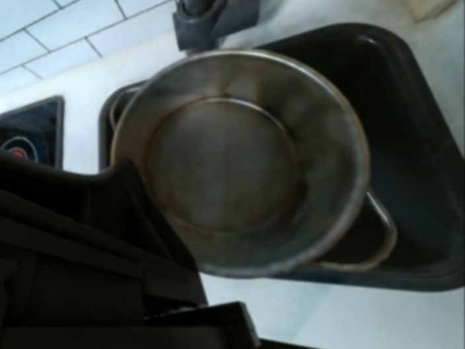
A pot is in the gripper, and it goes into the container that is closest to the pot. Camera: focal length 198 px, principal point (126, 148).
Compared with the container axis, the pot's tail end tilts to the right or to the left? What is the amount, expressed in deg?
0 deg
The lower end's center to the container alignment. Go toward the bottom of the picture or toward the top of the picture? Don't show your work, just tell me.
up
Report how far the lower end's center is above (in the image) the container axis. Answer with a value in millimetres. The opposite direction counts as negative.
-9.8
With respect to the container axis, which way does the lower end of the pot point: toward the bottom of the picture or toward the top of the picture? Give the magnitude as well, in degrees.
up, 1 deg
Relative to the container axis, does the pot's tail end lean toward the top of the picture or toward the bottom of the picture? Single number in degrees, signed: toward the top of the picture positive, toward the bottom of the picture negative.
-1
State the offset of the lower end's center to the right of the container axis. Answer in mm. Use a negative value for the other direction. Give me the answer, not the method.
-9.0
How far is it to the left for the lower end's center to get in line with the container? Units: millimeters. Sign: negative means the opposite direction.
-9.0
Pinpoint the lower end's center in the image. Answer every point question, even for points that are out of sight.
(212, 163)
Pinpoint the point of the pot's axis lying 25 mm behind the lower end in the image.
(211, 158)
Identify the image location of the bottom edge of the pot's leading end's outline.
(219, 237)
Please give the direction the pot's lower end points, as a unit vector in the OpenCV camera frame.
[0.41, 0.19, 0.89]
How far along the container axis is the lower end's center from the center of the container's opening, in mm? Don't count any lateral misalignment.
Unclear when looking along the axis: about 12 to 31 mm. A side view would help.
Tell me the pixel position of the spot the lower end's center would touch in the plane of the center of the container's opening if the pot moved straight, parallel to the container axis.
(212, 166)
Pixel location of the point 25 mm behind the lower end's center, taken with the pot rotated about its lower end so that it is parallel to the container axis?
(210, 158)
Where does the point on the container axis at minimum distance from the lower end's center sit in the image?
(223, 150)
